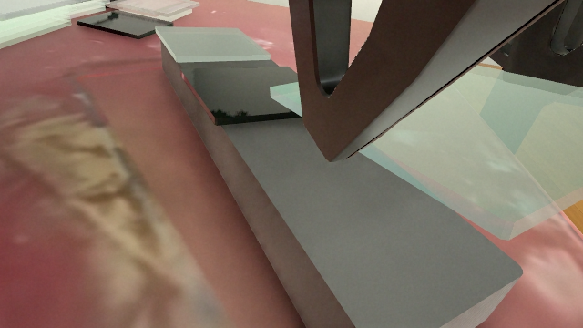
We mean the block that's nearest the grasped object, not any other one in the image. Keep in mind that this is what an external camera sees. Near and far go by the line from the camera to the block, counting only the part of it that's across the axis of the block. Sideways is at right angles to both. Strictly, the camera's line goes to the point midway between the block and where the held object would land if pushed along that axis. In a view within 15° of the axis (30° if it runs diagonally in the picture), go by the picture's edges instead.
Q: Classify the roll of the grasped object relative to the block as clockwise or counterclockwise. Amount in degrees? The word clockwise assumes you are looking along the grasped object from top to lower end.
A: 1° clockwise

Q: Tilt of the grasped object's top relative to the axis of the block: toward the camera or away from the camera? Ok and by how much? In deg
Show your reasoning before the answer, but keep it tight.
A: Lower end at (454,110)
10 mm back along its center line: (461,70)
If it were straight, that would be at (471,72)
The difference has a component of 0.3 px away from the camera
At about 1.1 px/mm, that's 0.3 / 1.1 = 0.3 mm
Its top leans asin(0.3 / 10) = 2° that way, so its lower end points toward the camera
Answer: 2° away

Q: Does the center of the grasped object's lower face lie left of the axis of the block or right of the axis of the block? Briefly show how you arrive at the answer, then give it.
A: Lower end at (454,110), block at (348,187)
Gap along the axis ≈ 32.2 mm
Pushed straight on, it lands at (410,206)
Its miss has a component of 64.5 px right
Scale that way ≈ 3.37 px/mm
Offset = 64.5 / 3.37 = 19.1 mm
Answer: Right

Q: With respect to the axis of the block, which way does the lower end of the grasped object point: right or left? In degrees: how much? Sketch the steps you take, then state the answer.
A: Lower end at (454,110)
10 mm back along its center line: (461,70)
If it were straight, that would be at (471,72)
The difference has a component of 9.6 px left
At about 4.52 px/mm, that's 9.6 / 4.52 = 2.1 mm
Its top leans asin(2.1 / 10) = 12° that way, so its lower end points right
Answer: 12° right
